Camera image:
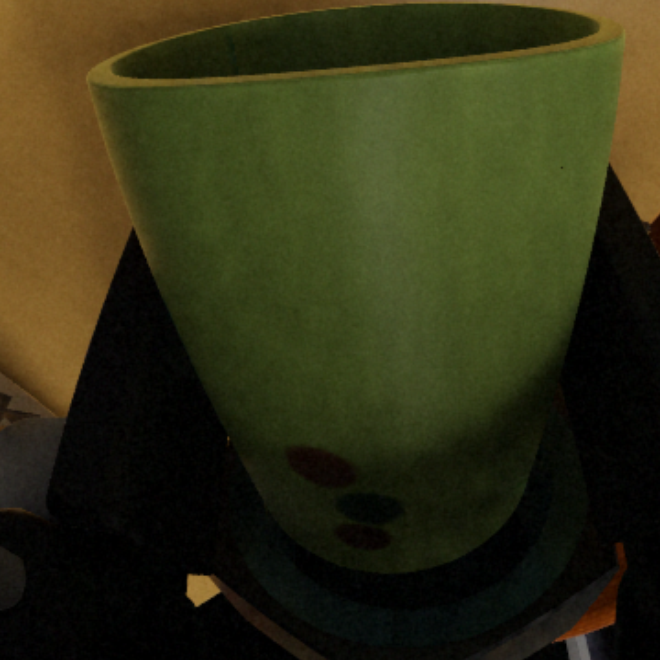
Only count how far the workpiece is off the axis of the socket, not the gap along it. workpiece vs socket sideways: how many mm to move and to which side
2 mm, right
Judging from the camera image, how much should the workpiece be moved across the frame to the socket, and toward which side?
2 mm toward the right
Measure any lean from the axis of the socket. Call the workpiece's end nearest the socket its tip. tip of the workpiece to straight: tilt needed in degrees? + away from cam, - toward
+4°
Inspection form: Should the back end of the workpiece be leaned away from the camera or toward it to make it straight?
The back end should be leaned 4° toward the camera.
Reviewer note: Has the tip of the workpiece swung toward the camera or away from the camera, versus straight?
The tip has swung 4° toward the camera.
